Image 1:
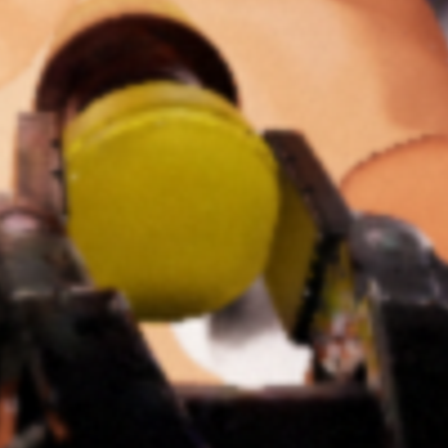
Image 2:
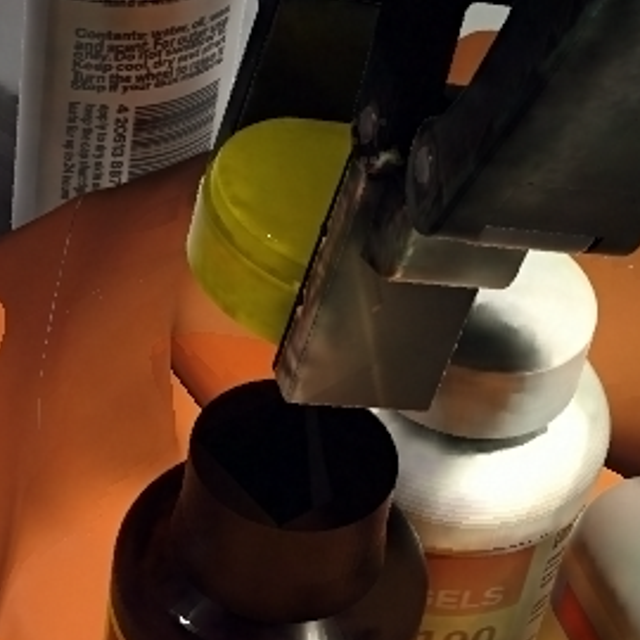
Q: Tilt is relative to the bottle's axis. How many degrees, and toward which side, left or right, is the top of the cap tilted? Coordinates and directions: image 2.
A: 7.0 degrees, right

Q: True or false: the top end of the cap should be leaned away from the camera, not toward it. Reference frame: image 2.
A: False

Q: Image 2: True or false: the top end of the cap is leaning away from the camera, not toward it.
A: True

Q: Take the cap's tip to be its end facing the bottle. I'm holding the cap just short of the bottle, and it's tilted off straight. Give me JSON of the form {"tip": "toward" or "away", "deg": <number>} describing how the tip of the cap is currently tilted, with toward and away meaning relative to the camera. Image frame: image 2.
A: {"tip": "toward", "deg": 8.4}
